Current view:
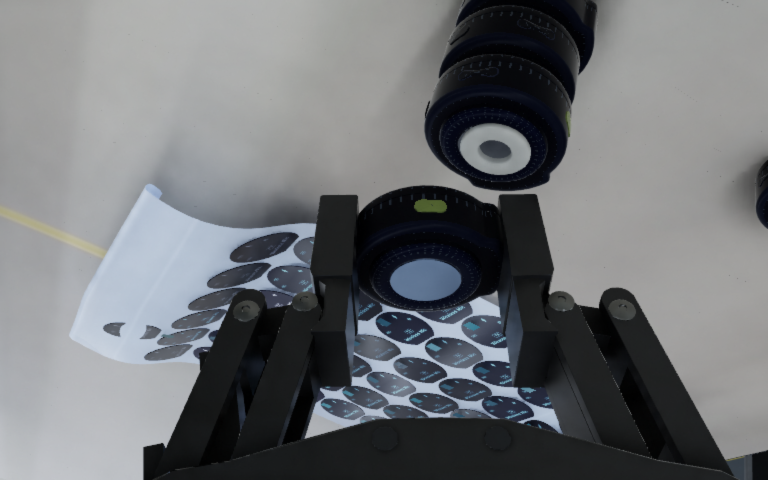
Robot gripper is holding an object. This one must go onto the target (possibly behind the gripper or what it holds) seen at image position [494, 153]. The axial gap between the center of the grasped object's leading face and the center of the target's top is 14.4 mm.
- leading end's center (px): (428, 232)
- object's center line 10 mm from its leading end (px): (430, 272)
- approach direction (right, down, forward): [0.25, -0.80, 0.54]
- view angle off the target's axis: 48.9°
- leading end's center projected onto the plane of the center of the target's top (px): (443, 179)
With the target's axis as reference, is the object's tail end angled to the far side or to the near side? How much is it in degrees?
5.9° to the near side
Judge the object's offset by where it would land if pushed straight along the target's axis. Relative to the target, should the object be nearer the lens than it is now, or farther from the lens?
Nearer
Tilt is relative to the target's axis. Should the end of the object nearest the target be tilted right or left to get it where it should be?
right
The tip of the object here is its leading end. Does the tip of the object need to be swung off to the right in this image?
Yes.
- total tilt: 14.7°
